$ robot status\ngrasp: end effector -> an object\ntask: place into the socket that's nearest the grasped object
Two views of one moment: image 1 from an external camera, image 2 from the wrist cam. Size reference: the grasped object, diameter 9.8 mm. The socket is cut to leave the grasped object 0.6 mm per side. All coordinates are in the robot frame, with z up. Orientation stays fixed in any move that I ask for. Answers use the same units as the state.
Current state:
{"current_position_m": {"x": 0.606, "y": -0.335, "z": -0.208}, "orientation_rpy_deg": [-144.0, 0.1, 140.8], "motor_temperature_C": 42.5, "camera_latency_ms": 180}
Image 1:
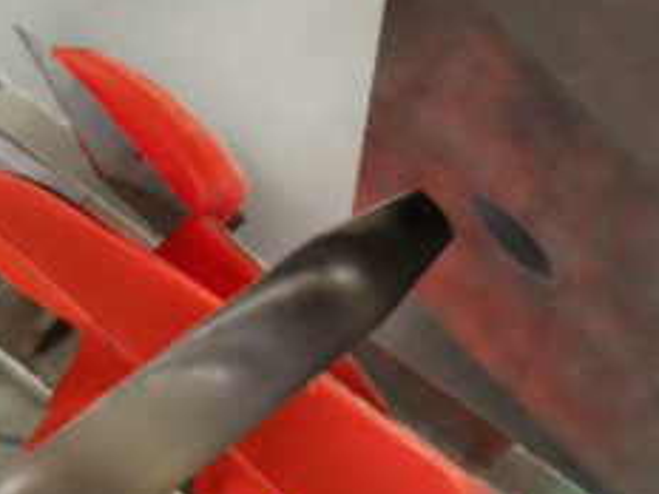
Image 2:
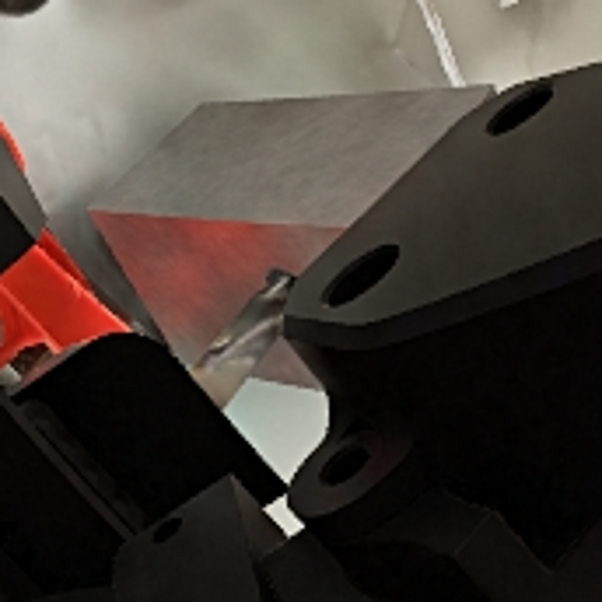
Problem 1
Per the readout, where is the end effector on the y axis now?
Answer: -0.335
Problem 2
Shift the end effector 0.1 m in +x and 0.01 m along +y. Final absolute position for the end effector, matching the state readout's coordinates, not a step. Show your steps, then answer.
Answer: Now at {"x": 0.606, "y": -0.335, "z": -0.208}
Move by {"x": 0.100, "y": 0.010, "z": 0.000}
x: 0.606 + 0.100 = 0.706
y: -0.335 + 0.010 = -0.325
z: -0.208 + 0.000 = -0.208
Answer: {"x": 0.706, "y": -0.325, "z": -0.208}
